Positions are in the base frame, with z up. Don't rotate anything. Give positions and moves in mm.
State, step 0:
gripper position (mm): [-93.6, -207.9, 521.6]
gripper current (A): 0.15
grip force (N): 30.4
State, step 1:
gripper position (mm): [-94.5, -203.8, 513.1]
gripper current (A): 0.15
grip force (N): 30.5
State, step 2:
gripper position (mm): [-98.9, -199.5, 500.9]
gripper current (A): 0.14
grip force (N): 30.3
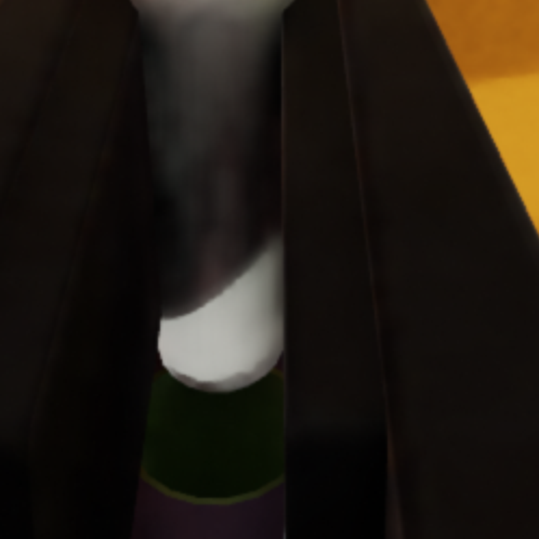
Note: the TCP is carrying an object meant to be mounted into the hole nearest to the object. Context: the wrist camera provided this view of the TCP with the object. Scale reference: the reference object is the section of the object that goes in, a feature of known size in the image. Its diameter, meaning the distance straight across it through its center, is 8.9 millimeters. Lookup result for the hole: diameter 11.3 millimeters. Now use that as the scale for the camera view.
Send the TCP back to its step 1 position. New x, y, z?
[-94.5, -203.8, 513.1]
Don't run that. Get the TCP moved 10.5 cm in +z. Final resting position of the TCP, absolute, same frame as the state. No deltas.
[-98.9, -199.5, 605.9]
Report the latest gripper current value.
0.14 A
